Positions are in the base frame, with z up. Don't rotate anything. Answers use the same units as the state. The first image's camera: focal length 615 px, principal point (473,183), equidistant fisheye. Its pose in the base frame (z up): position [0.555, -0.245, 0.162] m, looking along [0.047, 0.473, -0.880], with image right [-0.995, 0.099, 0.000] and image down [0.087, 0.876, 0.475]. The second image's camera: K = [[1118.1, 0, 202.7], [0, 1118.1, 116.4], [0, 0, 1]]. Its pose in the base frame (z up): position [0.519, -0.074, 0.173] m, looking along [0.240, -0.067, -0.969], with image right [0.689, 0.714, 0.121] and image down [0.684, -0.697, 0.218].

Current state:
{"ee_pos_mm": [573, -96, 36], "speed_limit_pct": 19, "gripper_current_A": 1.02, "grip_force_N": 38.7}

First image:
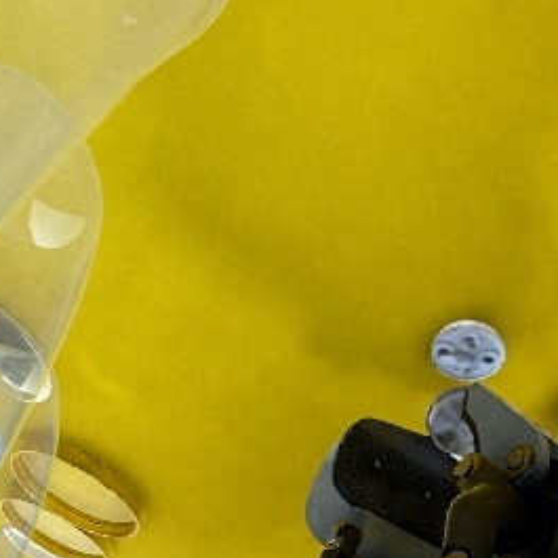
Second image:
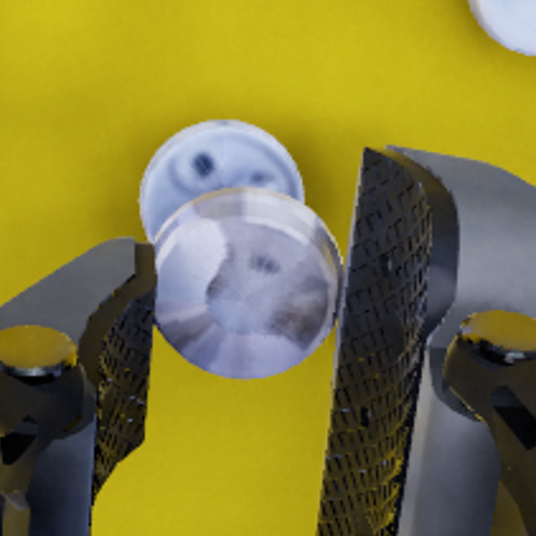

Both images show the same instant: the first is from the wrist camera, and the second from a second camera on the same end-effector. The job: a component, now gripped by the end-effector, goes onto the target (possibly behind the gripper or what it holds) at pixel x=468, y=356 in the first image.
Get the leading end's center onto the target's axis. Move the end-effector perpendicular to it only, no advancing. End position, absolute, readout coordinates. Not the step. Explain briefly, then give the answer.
Now at [573, -96, 36]
Move by [0, 2, 0]
x: 573 + 0 = 573
y: -96 + 2 = -94
z: 36 + 0 = 36
Answer: [573, -94, 36]
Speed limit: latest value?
19%
